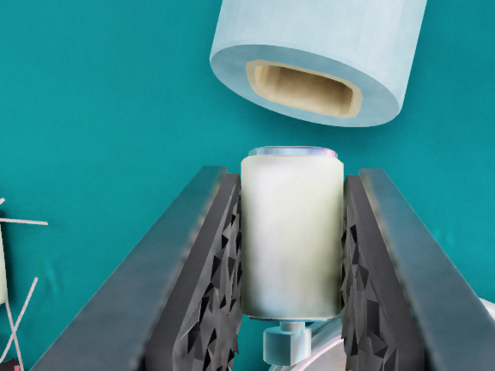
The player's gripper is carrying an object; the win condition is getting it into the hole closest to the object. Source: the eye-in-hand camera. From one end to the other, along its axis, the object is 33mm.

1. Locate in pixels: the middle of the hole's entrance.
(305, 91)

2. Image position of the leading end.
(293, 152)

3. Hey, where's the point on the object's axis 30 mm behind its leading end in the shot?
(292, 343)

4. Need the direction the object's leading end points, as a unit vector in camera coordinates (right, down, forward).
[0.01, -0.99, -0.10]

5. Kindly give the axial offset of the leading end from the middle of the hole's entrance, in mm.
12 mm

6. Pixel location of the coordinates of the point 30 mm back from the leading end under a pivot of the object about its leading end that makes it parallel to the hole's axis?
(249, 340)

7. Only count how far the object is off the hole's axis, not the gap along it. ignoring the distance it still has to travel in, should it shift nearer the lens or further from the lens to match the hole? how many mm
further from the lens, 8 mm

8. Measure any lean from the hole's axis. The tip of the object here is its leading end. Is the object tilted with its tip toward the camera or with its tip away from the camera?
It's tilted 4° with its tip toward the camera.

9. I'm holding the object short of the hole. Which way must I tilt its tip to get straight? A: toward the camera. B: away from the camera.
B

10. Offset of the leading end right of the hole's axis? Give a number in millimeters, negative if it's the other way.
0

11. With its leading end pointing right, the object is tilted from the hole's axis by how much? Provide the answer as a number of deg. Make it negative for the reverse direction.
-13

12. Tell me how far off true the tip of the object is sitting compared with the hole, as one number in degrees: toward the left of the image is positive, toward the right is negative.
13°
